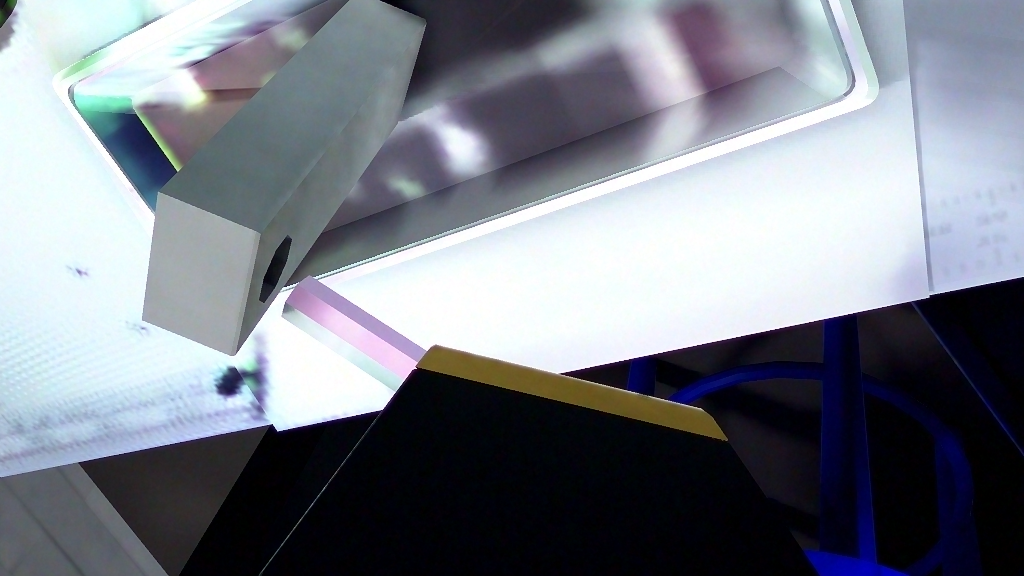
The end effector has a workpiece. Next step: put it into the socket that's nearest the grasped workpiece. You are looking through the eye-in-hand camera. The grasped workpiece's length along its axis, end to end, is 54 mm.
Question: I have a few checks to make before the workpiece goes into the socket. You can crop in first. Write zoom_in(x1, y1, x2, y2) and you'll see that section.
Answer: zoom_in(180, 130, 480, 430)
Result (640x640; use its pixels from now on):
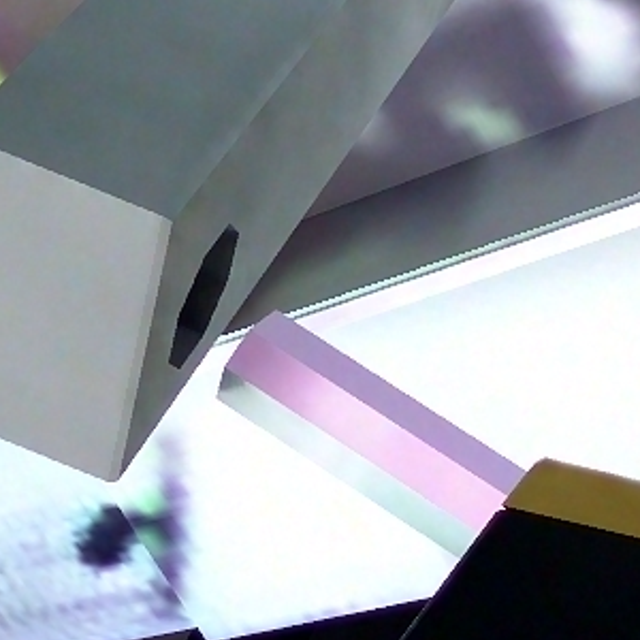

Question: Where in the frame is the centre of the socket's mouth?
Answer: (204, 297)

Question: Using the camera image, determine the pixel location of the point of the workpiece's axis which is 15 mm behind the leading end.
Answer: (427, 471)

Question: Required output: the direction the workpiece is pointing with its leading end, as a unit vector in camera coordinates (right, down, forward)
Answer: [-0.84, -0.52, 0.18]

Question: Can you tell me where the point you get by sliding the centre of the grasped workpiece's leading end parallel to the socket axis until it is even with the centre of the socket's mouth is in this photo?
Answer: (199, 336)

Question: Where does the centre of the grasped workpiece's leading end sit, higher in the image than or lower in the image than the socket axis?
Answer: Lower

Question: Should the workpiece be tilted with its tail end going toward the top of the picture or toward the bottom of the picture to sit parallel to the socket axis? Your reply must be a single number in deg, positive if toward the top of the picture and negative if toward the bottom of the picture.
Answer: 10.4

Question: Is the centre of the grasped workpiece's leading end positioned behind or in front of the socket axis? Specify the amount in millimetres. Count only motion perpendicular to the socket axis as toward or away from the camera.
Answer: 3.8 mm behind

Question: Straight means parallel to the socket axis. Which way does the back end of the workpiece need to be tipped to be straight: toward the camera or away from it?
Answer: The back end needs to be tipped away from the camera.

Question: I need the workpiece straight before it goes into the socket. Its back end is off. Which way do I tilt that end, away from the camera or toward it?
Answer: Away from the camera.

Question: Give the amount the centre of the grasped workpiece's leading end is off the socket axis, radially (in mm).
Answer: 4.6
